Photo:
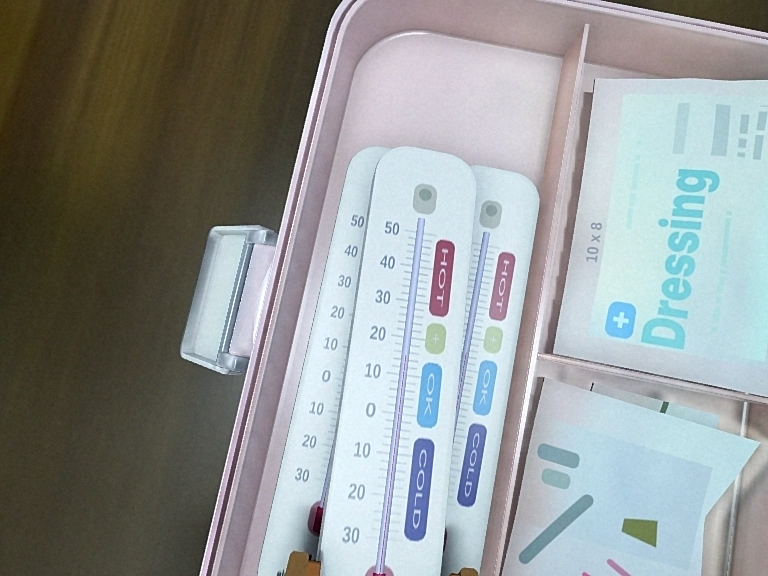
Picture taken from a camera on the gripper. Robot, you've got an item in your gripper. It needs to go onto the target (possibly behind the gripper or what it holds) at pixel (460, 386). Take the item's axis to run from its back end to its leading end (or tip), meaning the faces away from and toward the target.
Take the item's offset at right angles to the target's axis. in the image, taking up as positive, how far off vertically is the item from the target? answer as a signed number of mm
-1.5 mm
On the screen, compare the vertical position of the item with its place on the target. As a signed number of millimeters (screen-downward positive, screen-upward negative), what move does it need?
-1.5 mm
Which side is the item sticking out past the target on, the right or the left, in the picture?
left
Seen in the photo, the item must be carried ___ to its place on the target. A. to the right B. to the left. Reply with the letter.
A
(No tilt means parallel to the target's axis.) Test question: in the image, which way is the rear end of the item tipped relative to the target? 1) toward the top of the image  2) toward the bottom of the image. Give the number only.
1
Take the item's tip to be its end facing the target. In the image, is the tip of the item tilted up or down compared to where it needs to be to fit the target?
down
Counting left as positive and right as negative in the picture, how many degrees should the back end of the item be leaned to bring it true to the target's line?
7°
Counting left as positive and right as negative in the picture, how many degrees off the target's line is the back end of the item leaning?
-7°
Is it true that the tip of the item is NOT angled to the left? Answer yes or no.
no
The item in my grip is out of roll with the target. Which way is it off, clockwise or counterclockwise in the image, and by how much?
Counterclockwise, by 3°.
